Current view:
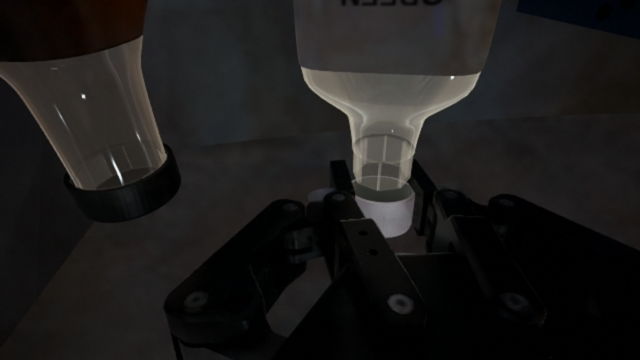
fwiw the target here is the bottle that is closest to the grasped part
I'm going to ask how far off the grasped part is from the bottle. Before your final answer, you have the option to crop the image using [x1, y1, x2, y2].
[320, 150, 420, 250]
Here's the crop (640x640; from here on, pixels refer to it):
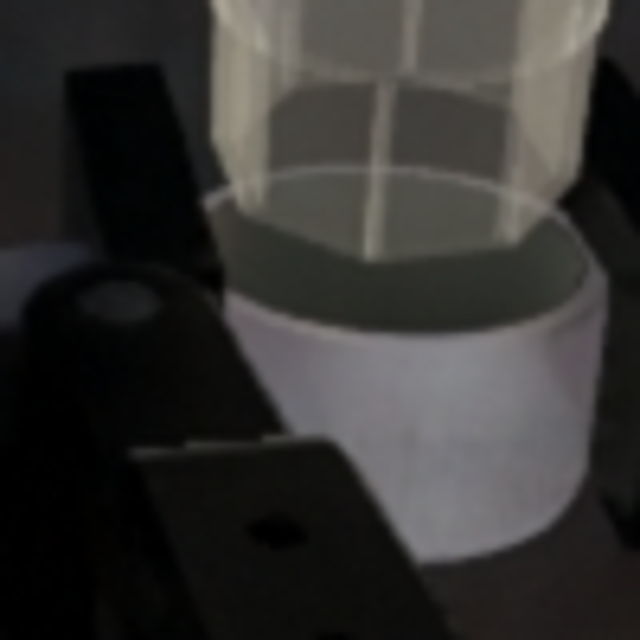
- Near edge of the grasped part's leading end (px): (379, 346)
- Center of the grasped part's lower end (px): (387, 247)
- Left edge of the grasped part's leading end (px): (171, 230)
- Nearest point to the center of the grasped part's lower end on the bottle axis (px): (385, 223)
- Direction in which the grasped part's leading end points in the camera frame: [0.00, -0.92, -0.40]
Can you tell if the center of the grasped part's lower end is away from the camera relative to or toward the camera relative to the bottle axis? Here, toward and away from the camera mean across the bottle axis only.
Toward
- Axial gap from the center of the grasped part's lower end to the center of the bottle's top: 5.6 mm
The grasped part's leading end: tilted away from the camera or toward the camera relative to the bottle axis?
Away
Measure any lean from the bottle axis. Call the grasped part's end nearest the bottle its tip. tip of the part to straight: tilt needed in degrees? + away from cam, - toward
-11°
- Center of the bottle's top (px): (391, 158)
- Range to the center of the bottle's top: 15.4 cm
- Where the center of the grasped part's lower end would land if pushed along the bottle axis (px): (393, 181)
